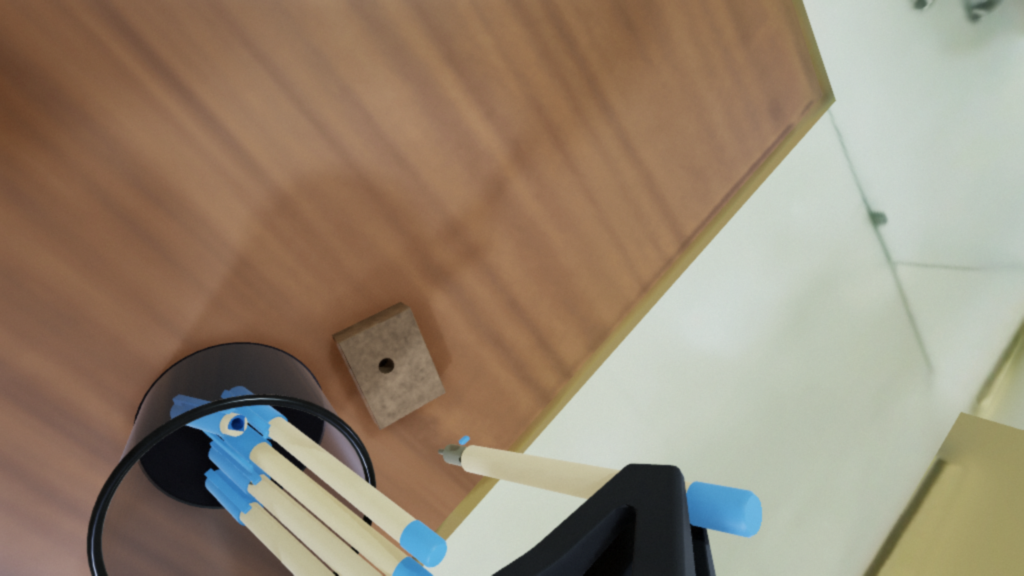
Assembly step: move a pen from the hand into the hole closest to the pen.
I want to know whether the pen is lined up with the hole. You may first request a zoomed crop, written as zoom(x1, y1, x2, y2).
zoom(330, 340, 530, 540)
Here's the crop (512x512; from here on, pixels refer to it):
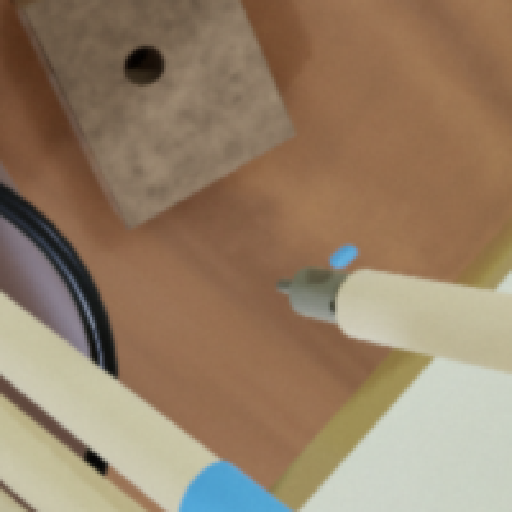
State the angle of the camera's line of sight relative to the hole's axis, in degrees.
23.0 degrees
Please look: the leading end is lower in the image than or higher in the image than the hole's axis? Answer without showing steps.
Lower
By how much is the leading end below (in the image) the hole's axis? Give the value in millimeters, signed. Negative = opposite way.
5.4
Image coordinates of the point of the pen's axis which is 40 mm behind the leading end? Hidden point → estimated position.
[466, 321]
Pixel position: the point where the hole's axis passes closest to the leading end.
[319, 239]
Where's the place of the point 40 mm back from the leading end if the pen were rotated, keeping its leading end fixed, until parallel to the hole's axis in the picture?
[400, 422]
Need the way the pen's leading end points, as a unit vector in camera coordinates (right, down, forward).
[-0.67, 0.10, 0.73]
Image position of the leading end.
[279, 284]
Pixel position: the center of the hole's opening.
[144, 66]
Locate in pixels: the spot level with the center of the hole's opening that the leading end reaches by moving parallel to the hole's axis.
[114, 97]
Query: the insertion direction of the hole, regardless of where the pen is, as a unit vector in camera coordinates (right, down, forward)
[-0.48, -0.15, 0.87]
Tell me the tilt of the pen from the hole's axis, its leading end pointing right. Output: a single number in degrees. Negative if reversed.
-14.8
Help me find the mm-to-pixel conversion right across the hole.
5.0
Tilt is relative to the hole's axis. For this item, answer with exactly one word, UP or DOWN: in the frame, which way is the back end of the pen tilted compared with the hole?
UP
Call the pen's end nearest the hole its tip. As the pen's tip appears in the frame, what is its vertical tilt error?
Tip tilted down
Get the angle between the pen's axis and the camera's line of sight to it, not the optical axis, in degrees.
35.7 degrees
